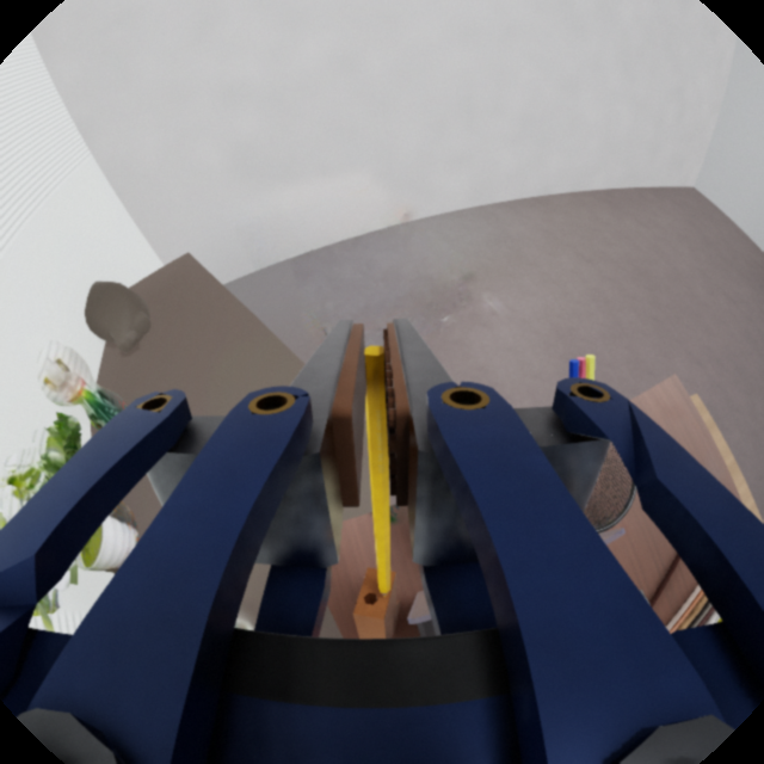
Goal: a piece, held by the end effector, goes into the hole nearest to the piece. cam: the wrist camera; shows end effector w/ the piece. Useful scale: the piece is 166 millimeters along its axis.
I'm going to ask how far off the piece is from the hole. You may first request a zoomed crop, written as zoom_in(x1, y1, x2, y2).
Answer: zoom_in(330, 540, 450, 660)
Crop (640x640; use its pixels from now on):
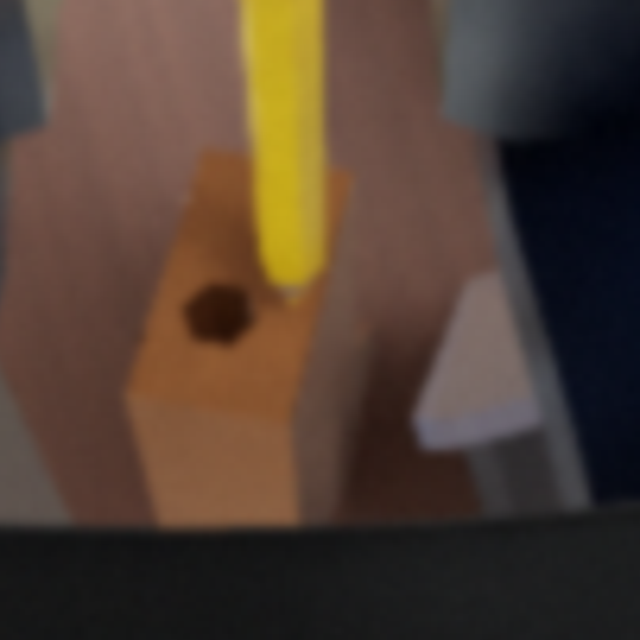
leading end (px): (294, 299)
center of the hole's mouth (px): (219, 314)
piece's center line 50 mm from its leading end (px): (285, 101)
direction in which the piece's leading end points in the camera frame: [0.03, 0.86, 0.51]
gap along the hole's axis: 2.1 mm
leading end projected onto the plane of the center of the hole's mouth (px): (295, 307)
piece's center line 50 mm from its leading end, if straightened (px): (277, 70)
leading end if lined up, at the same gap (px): (218, 306)

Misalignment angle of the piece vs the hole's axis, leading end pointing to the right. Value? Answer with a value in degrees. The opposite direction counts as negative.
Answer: 0

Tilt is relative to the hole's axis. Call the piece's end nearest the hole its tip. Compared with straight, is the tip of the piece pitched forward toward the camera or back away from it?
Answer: The tip is pitched back away from the camera.

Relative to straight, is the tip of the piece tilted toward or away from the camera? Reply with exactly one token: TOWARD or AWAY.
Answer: AWAY
